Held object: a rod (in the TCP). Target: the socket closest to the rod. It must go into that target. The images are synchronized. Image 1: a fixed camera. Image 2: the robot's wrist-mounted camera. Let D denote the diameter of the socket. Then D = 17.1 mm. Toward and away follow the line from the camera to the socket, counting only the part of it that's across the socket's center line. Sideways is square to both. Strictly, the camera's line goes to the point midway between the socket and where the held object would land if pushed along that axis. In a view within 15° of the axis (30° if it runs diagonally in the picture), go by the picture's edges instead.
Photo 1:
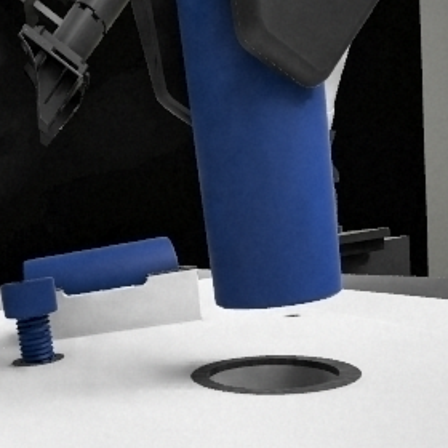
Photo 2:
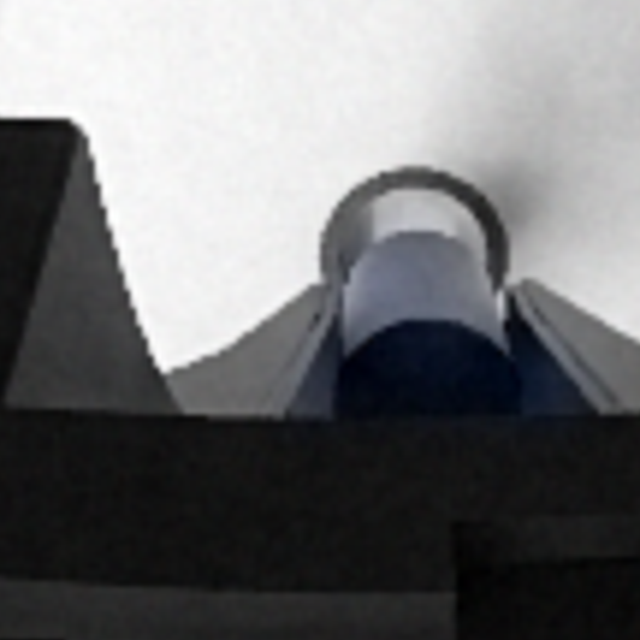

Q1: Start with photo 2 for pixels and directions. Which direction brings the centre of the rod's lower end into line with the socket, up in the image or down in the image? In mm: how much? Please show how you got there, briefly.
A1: Leading end at [418, 298], socket at [413, 258]
Gap along the axis ≈ 11.0 mm
Pushed straight in, it lands at [417, 277]
Its miss has a component of 19.6 px down in the image
Scale that way ≈ 8.21 px/mm
Offset = 19.6 / 8.21 = 2.4 mm
=> up, 2.4 mm
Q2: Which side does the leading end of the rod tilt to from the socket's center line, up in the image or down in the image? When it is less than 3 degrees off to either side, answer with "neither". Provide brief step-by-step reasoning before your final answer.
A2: Leading end at [418, 298]
30 mm back along its center line: [423, 359]
If it were straight, that would be at [423, 369]
The difference has a component of 10.2 px up in the image
At about 10.01 px/mm, that's 10.2 / 10.01 = 1.0 mm
Its tail end leans asin(1.0 / 30) = 2° that way, so its leading end points down in the image
=> neither
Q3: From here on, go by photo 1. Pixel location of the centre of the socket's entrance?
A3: [268, 372]
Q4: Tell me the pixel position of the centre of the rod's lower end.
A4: [274, 299]
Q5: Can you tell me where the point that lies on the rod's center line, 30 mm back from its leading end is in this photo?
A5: [252, 93]
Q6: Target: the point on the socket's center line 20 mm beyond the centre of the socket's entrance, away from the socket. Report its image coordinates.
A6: [257, 242]
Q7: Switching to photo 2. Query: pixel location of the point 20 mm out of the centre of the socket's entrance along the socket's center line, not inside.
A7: [416, 296]
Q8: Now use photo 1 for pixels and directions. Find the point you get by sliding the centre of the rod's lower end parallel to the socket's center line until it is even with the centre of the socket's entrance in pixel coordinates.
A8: [280, 368]
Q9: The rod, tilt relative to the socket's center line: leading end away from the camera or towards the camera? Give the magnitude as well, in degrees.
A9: away, 1 degree
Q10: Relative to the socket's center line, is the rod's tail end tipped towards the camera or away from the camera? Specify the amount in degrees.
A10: towards, 1 degree
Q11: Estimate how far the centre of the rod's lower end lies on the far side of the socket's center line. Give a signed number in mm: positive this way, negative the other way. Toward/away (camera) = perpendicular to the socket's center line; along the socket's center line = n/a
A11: +1.8
